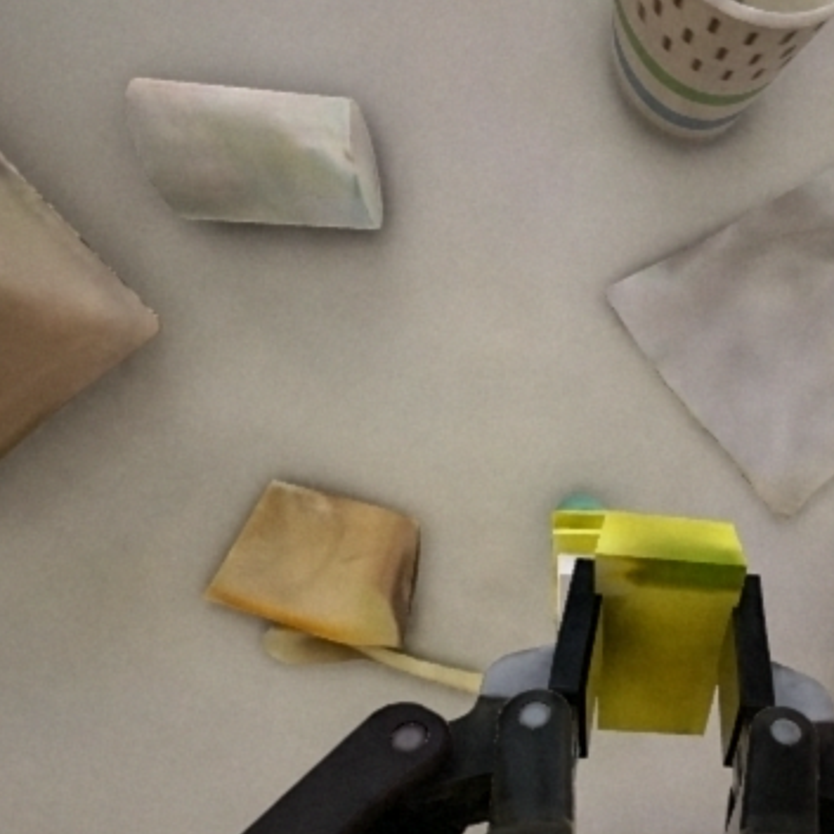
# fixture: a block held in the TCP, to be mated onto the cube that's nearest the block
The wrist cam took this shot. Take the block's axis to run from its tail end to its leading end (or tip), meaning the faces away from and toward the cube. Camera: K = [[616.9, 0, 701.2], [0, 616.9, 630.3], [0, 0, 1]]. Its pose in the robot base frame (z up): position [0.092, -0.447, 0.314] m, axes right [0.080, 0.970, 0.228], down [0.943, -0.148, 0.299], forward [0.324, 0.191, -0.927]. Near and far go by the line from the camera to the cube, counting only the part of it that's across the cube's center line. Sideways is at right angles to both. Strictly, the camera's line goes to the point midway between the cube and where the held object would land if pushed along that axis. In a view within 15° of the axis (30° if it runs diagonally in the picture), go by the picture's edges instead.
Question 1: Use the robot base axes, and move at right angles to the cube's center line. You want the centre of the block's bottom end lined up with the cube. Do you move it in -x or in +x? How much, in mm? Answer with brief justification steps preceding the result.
Move right ≈ -11.1 mm, along [-0.26, 0.96, 0.00]
Move away from the camera ≈ -1.3 mm, along [0.96, 0.26, 0.00]
x: -11.1 × -0.26 + -1.3 × 0.96 = 1.6 mm
Final answer: 1.6 mm +x

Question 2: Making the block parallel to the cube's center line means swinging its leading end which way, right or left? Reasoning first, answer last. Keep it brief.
Leading end at (659, 633)
20 mm back along its center line: (659, 672)
If it were straight, that would be at (674, 660)
The difference has a component of 18.7 px left
At about 4.49 px/mm, that's 18.7 / 4.49 = 4.2 mm
Its tail end leans asin(4.2 / 20) = 12° that way, so its leading end points right
Final answer: left

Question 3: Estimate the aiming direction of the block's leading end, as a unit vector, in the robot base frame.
[-0.13, 0.18, -0.97]

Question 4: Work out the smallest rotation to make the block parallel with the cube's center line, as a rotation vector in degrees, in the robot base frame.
[-10, -8, 0]

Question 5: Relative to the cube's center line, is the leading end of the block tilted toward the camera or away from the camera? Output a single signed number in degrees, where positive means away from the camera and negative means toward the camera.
-5

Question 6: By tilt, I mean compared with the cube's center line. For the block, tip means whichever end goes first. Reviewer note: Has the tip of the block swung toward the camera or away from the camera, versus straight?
The tip has swung 5° toward the camera.

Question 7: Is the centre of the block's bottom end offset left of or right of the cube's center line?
right

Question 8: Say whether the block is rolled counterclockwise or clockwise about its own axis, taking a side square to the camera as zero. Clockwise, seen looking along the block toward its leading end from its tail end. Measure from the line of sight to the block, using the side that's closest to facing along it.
clockwise

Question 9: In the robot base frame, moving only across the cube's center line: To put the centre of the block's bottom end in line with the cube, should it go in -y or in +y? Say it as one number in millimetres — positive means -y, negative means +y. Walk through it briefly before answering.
Move right ≈ -11.1 mm, along [-0.26, 0.96, 0.00]
Move away from the camera ≈ -1.3 mm, along [0.96, 0.26, 0.00]
y: -11.1 × 0.96 + -1.3 × 0.26 = -11.0 mm
Final answer: 11.0

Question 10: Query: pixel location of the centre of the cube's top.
(610, 626)

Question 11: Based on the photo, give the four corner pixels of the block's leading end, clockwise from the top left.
(606, 511), (732, 522), (704, 734), (597, 728)

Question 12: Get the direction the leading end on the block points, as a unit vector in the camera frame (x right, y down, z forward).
[-0.06, -0.44, 0.90]

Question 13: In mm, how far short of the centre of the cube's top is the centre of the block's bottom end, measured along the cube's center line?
16.8 mm

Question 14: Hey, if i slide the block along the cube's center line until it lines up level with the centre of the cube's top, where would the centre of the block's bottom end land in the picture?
(649, 614)
